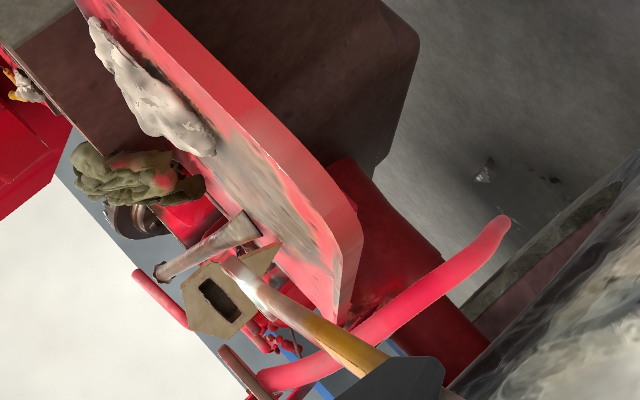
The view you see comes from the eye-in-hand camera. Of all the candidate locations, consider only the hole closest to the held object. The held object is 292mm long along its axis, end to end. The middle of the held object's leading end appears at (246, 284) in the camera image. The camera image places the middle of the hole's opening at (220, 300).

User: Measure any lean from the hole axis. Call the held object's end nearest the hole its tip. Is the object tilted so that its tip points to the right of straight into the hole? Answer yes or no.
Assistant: no

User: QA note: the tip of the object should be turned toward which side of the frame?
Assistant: Right

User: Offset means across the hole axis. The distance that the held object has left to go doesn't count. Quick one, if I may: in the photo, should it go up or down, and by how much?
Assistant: Down, 29 mm

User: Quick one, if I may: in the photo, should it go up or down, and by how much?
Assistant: Down, 29 mm

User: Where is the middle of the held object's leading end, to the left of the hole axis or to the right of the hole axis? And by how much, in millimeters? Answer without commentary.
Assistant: Left, 4 mm

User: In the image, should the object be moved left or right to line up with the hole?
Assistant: Right

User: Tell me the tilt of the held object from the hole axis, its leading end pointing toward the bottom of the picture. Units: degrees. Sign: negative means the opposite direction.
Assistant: -3

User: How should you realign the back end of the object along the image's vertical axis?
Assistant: Tilt it up

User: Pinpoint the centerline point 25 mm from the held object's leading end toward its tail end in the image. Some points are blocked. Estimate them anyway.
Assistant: (257, 291)

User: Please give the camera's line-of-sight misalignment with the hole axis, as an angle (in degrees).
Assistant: 7°

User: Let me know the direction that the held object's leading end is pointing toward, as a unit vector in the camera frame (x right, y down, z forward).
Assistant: [-0.32, 0.00, 0.95]

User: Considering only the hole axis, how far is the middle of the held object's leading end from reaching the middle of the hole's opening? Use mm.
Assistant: Hard to tell from nearly end-on: probably 201 to 254 mm. A look from the side would settle it.

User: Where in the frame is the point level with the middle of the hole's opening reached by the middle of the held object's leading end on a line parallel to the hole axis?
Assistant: (214, 263)
